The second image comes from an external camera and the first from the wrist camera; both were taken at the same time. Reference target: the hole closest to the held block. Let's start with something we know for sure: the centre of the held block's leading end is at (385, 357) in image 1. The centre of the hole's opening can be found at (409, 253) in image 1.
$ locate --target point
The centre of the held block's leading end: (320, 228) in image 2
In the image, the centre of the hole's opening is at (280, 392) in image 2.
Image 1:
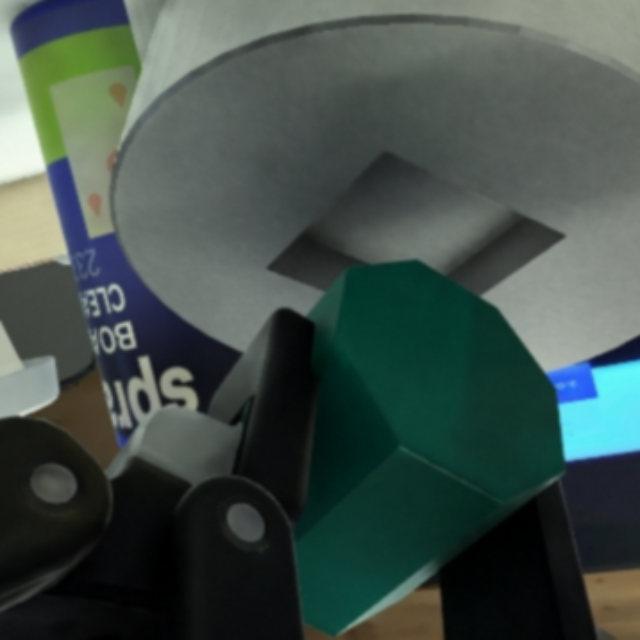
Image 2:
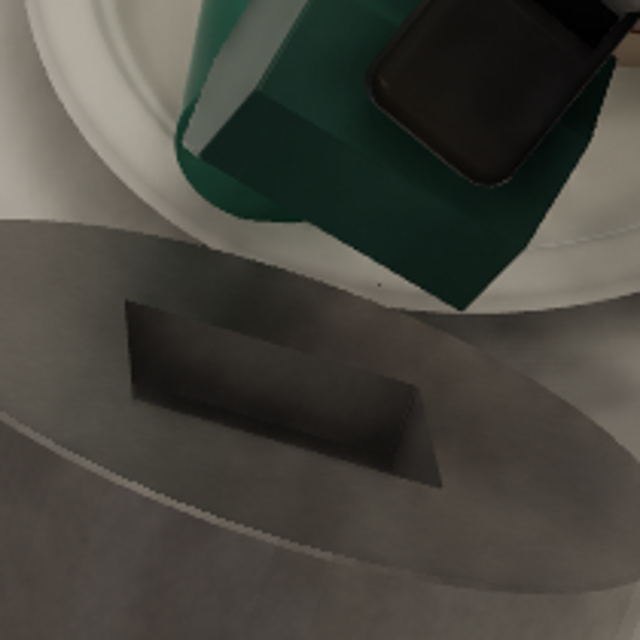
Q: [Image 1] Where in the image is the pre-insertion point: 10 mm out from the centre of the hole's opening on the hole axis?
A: (408, 298)
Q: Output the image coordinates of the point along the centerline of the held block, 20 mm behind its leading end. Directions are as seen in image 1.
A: (375, 448)
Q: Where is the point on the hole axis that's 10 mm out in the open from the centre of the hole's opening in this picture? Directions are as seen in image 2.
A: (304, 323)
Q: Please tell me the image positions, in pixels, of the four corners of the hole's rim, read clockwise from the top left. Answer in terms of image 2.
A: (124, 299), (418, 386), (444, 490), (132, 398)
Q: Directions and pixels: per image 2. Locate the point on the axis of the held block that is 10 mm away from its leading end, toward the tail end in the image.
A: (360, 161)
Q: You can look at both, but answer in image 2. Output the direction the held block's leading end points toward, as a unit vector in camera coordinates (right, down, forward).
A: [-0.51, 0.85, 0.14]
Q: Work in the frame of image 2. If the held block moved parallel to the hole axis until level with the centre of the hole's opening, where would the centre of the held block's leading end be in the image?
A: (266, 380)
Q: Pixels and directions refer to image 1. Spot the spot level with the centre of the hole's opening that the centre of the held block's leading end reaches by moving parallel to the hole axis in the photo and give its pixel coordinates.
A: (390, 251)
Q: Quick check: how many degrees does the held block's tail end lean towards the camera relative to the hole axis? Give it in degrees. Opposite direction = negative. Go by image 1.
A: 18
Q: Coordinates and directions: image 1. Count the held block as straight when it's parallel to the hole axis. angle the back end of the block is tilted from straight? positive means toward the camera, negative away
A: +18°
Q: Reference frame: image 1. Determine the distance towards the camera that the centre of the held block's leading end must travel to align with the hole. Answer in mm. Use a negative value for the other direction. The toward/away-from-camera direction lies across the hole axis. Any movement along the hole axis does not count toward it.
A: 0
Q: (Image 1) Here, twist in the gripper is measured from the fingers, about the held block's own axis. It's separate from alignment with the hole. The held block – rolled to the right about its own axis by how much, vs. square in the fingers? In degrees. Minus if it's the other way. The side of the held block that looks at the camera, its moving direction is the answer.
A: -1
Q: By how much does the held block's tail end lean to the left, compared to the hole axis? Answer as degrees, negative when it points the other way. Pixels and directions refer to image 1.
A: 3
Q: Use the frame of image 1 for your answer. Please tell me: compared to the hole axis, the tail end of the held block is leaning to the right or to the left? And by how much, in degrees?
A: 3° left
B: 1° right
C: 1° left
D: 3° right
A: A
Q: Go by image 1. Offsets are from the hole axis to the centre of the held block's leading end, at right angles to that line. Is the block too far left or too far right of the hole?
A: left
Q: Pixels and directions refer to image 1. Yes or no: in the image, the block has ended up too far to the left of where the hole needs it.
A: Yes
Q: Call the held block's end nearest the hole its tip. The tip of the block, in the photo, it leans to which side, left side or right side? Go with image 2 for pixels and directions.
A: left
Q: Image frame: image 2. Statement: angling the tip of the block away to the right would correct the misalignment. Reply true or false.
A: true
